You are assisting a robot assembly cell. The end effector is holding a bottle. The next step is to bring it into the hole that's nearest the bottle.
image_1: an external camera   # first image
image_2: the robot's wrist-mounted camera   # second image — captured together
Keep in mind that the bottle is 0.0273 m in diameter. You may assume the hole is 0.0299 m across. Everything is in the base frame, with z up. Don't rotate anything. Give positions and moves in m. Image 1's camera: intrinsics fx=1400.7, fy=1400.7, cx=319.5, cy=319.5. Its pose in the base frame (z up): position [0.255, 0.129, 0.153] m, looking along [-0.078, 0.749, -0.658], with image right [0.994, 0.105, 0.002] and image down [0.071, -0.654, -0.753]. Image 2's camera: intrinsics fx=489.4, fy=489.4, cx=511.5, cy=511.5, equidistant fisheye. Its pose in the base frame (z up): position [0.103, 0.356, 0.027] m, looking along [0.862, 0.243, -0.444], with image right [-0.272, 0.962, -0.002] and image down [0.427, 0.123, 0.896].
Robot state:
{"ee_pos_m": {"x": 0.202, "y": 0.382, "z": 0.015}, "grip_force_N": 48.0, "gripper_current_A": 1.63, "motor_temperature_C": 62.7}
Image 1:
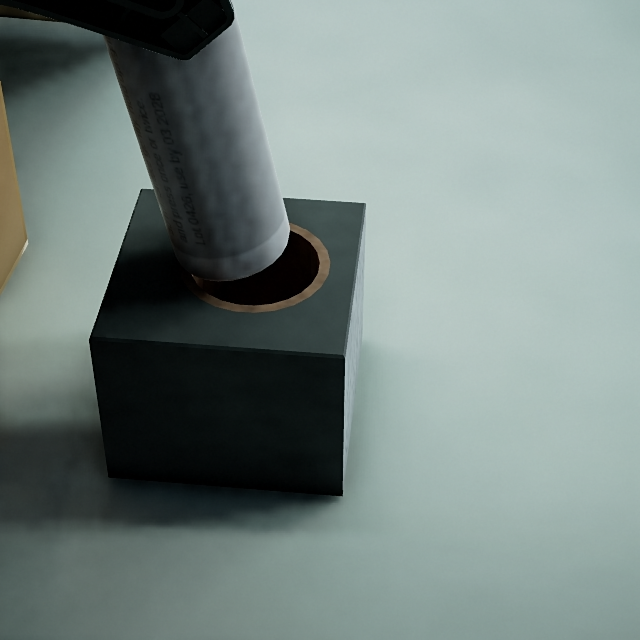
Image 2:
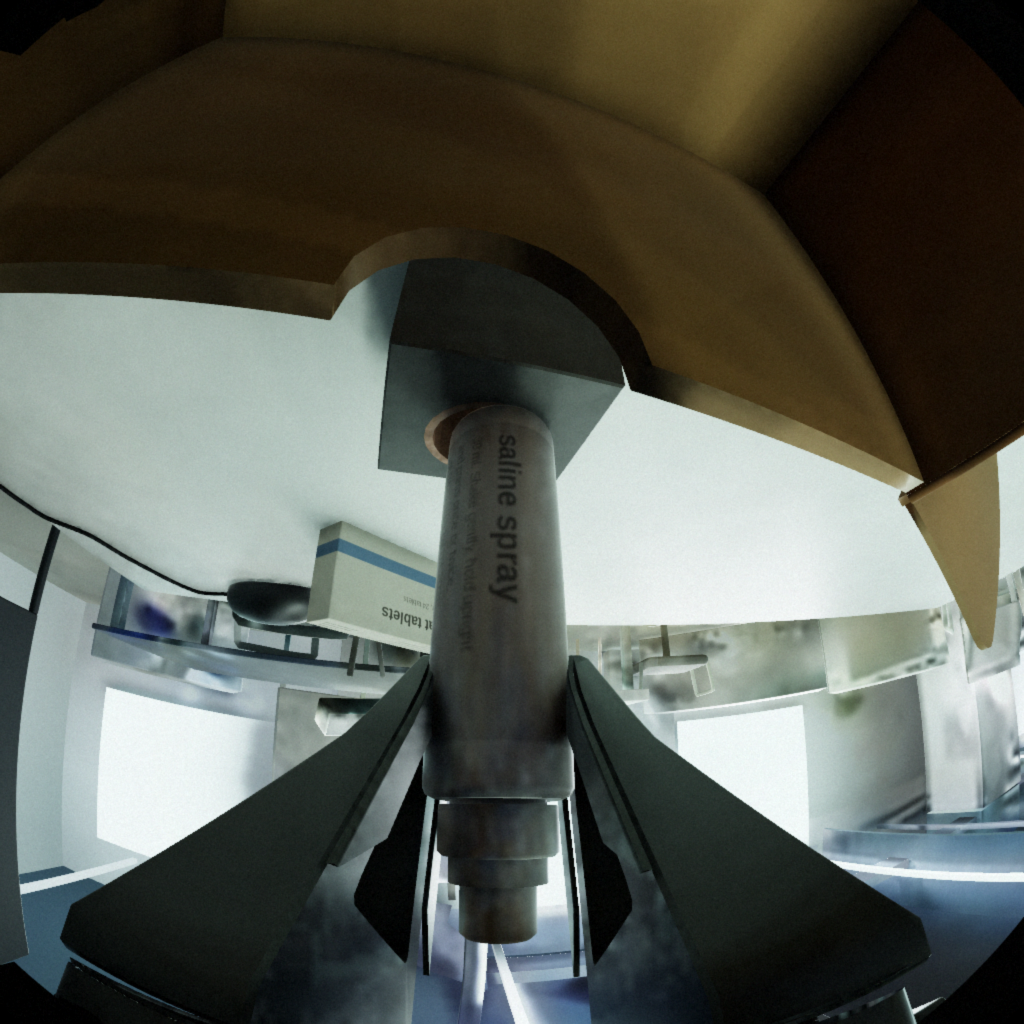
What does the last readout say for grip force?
48.0 N
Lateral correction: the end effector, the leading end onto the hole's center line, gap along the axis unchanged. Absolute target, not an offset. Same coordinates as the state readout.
{"x": 0.207, "y": 0.379, "z": 0.015}
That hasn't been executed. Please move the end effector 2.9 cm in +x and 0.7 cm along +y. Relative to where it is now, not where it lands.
{"x": 0.029, "y": 0.007, "z": 0.000}
